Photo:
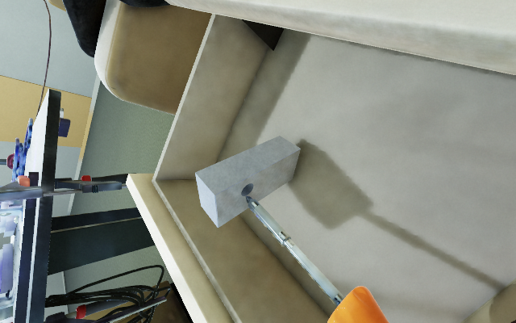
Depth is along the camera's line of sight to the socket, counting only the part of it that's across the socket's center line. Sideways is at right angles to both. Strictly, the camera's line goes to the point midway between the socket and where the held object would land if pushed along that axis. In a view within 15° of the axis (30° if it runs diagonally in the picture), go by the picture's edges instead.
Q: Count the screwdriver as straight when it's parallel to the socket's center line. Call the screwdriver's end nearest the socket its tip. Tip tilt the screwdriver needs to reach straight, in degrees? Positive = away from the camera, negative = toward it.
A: -12.4°

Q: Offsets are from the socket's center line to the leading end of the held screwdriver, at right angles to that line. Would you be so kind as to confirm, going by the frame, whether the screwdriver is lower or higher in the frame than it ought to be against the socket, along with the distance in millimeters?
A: Lower, 5.3 mm

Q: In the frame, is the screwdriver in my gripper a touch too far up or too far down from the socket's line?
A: down

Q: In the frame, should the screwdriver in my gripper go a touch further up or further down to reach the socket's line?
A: up
